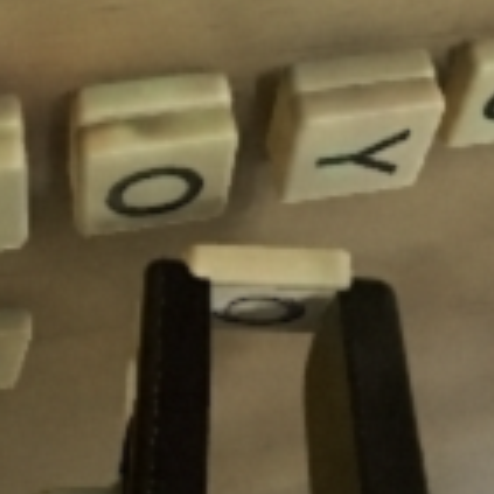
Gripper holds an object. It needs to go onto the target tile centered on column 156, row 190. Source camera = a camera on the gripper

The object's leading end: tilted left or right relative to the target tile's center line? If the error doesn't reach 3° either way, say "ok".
right
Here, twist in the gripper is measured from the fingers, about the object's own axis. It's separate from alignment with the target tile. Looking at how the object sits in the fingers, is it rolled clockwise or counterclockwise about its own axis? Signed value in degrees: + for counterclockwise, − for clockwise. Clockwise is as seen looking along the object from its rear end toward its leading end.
3
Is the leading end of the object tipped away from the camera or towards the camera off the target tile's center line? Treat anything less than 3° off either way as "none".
towards
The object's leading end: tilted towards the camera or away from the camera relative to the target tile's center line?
towards
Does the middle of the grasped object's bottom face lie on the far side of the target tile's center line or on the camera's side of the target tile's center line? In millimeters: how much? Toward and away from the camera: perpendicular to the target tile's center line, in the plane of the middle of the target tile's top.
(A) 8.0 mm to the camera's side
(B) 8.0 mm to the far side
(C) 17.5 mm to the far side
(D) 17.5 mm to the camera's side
B
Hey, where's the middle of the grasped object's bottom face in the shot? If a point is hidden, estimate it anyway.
(259, 272)
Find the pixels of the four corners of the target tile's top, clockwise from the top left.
(77, 158), (242, 136), (226, 219), (76, 241)
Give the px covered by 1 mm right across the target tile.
8.4
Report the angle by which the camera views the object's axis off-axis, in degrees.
72
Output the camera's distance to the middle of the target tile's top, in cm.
15.0 cm
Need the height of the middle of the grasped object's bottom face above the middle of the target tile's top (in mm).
9.3
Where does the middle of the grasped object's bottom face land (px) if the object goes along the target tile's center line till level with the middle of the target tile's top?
(242, 202)
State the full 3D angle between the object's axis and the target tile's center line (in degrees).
15
